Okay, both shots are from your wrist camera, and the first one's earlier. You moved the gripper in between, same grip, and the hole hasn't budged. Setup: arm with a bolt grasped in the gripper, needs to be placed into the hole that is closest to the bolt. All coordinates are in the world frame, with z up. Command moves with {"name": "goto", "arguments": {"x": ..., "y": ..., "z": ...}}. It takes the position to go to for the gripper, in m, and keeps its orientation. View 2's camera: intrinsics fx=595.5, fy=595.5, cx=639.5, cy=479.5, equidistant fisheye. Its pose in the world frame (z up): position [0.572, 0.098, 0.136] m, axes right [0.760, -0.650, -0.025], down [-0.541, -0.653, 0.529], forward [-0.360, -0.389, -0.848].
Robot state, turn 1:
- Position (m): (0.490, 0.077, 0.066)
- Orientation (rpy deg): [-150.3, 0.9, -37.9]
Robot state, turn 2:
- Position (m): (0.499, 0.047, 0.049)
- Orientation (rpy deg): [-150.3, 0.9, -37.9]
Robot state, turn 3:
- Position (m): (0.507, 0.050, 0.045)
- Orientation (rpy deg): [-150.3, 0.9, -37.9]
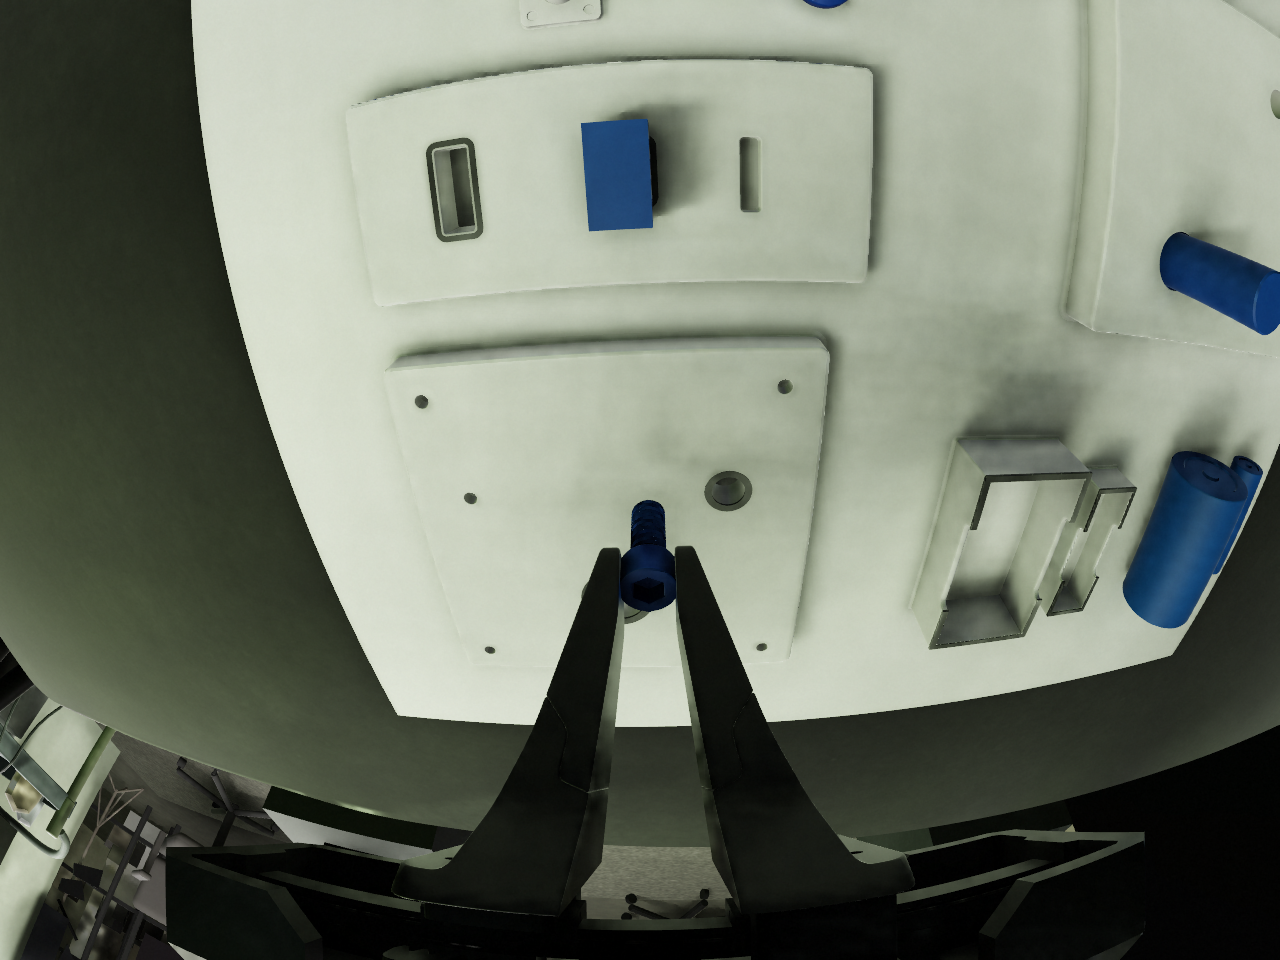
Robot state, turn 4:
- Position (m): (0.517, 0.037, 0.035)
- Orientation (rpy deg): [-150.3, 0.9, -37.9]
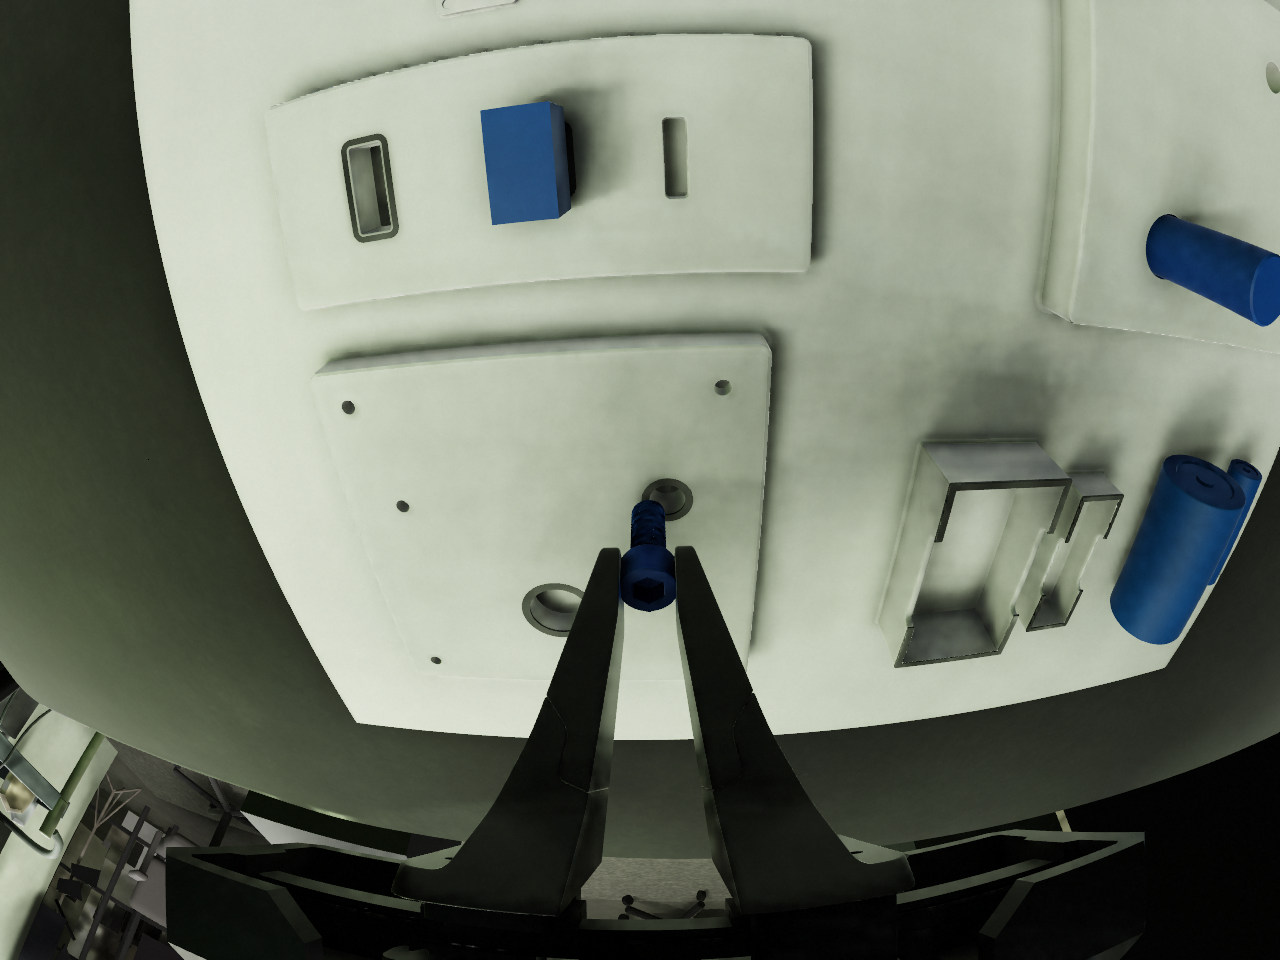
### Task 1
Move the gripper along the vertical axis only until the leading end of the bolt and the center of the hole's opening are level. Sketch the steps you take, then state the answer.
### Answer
Now at (0.517, 0.037, 0.035)
Move by (0.000, 0.000, -0.001)
x: 0.517 + 0.000 = 0.517
y: 0.037 + 0.000 = 0.037
z: 0.035 - 0.001 = 0.034
Answer: {"name": "goto", "arguments": {"x": 0.517, "y": 0.037, "z": 0.034}}
